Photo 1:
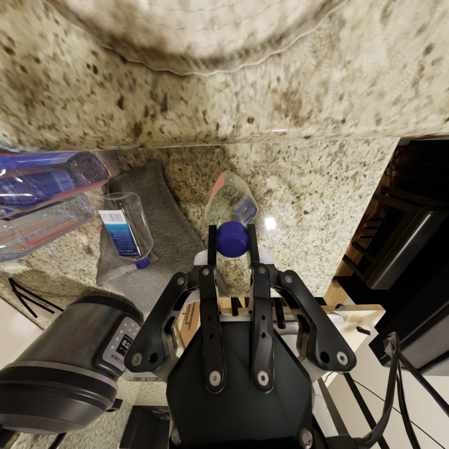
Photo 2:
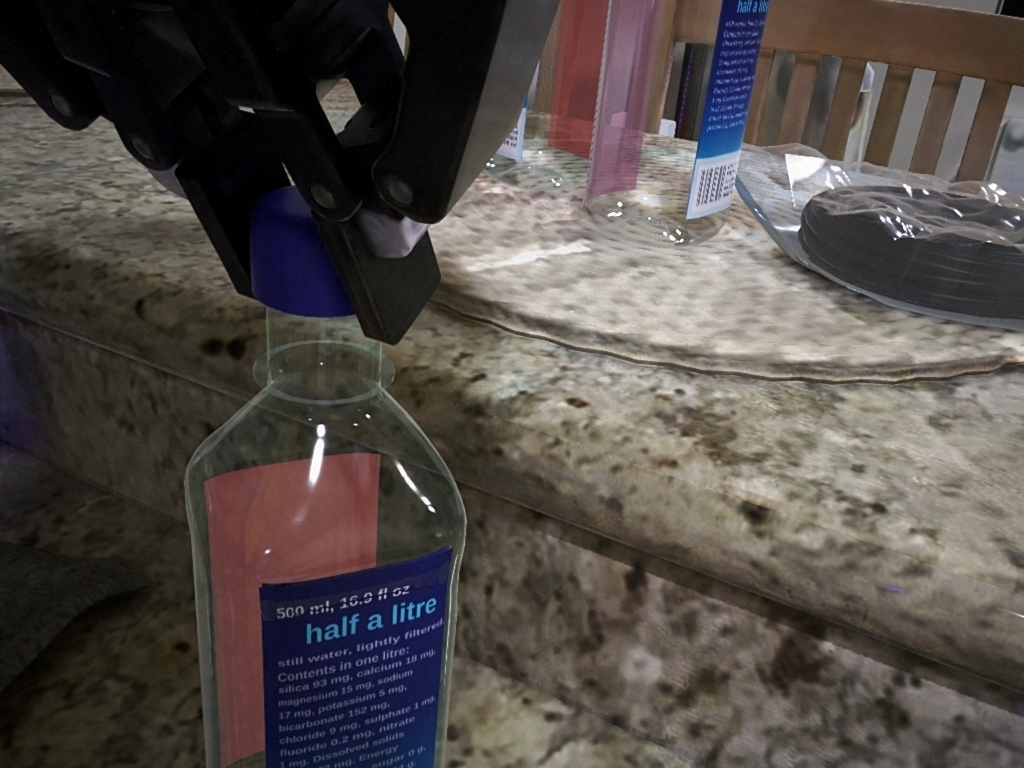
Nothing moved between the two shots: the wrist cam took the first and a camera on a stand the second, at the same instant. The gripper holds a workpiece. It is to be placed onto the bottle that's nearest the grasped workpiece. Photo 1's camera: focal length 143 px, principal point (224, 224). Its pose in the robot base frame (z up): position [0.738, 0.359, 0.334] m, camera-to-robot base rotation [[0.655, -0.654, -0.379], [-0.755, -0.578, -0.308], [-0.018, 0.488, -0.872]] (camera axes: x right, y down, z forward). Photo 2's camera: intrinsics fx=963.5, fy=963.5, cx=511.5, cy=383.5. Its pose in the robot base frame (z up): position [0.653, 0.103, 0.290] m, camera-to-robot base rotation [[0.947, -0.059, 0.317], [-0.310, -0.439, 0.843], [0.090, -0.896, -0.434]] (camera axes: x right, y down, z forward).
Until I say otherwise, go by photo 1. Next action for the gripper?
Tilt the workpiece's tail end 3° closer to the camera, pivoting on its leading end. Then slide it straight on.
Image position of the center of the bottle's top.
(231, 231)
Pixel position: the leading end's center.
(231, 234)
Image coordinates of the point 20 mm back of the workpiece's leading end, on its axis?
(232, 247)
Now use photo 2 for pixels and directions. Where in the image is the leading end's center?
(325, 288)
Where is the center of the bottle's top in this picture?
(325, 311)
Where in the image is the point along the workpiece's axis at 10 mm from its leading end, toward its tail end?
(324, 245)
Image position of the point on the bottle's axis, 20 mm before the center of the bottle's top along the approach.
(325, 224)
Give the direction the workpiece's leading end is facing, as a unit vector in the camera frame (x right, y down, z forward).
[-0.07, 0.87, 0.48]
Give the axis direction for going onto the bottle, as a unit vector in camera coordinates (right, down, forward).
[-0.09, 0.90, 0.43]
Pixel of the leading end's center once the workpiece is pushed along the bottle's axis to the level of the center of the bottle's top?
(325, 311)
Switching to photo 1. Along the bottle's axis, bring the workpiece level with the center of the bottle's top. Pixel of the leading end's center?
(231, 231)
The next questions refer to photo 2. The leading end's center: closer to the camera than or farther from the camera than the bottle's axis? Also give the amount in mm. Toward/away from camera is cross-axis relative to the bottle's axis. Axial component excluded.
0 mm
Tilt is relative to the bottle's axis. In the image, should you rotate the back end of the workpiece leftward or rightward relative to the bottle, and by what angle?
Rightward, 2°
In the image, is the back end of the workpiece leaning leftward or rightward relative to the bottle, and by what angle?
Leftward, 2°
